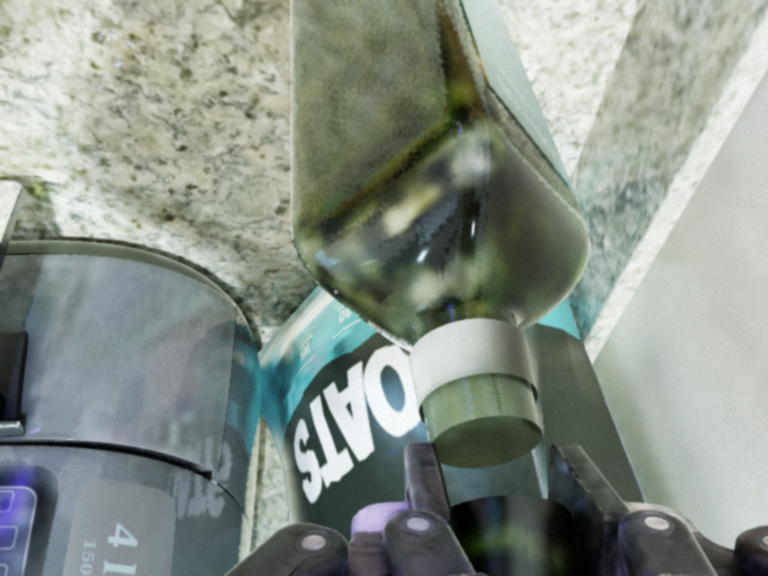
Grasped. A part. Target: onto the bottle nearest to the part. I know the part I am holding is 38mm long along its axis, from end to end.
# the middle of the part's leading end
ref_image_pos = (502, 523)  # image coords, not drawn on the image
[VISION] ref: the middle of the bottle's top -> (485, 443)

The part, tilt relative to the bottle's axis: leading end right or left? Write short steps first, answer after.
Leading end at (502, 523)
10 mm back along its center line: (507, 569)
If it were straight, that would be at (511, 569)
The difference has a component of 3.9 px left
At about 4.71 px/mm, that's 3.9 / 4.71 = 0.8 mm
Its tail end leans asin(0.8 / 10) = 5° that way, so its leading end points right
=> right
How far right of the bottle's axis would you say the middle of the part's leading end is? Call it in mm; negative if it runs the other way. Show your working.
Leading end at (502, 523), bottle at (485, 443)
Gap along the axis ≈ 19.6 mm
Pushed straight on, it lands at (485, 443)
Its miss has a component of 0.1 px left
Scale that way ≈ 4.15 px/mm
Offset = 0.1 / 4.15 = 0.0 mm
=> 0.0
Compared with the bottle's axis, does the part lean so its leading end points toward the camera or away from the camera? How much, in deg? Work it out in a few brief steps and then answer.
If it were straight, the part would be seen about 71° from end-on
It's seen about 69° from end-on
Its tail end leans 71 - 69 = 2° toward the camera, so its leading end points away from the camera
=> away, 2°
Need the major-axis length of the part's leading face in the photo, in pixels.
139 px
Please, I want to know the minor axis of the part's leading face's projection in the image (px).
52 px
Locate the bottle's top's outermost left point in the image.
(430, 453)
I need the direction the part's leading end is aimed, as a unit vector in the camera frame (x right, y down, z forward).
[0.00, -0.76, 0.65]
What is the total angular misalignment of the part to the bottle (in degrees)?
5°
